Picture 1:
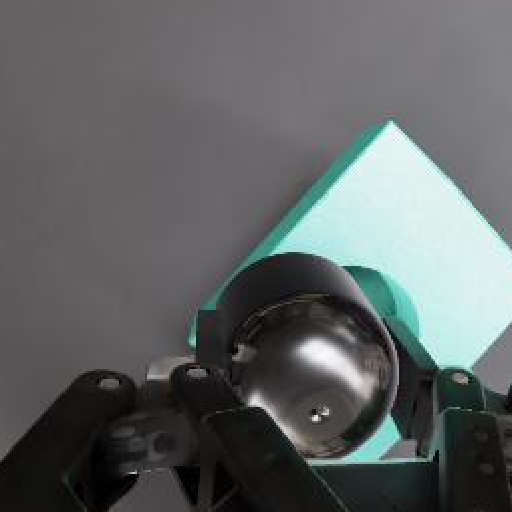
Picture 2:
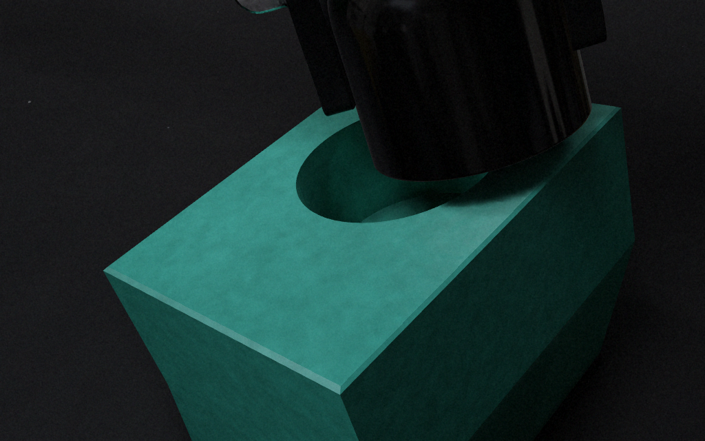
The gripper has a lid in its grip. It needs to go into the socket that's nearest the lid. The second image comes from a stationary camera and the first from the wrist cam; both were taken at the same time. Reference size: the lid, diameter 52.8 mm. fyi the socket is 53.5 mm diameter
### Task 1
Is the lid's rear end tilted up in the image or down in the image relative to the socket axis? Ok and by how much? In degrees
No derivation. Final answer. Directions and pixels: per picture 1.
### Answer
Down, 10 deg
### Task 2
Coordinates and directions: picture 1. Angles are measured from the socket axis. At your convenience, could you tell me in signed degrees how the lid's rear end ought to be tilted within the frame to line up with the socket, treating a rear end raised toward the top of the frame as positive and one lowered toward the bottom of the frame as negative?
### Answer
+10°
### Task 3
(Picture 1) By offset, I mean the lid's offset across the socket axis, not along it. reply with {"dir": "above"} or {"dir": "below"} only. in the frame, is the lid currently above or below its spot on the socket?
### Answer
{"dir": "above"}
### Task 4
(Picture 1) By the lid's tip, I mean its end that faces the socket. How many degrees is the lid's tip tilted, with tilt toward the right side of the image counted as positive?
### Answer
-3°
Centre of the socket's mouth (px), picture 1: [348, 341]
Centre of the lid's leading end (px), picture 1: [290, 327]
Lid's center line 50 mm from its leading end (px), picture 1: [317, 409]
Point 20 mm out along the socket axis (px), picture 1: [361, 358]
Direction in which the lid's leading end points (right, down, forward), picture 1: [0.03, -0.38, 0.93]
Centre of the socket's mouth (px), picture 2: [396, 157]
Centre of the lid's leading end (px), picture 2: [479, 131]
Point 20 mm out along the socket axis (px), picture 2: [376, 88]
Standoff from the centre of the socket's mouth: 5.9 mm
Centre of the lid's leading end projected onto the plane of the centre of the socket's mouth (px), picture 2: [483, 151]
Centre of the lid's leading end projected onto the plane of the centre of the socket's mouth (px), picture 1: [288, 323]
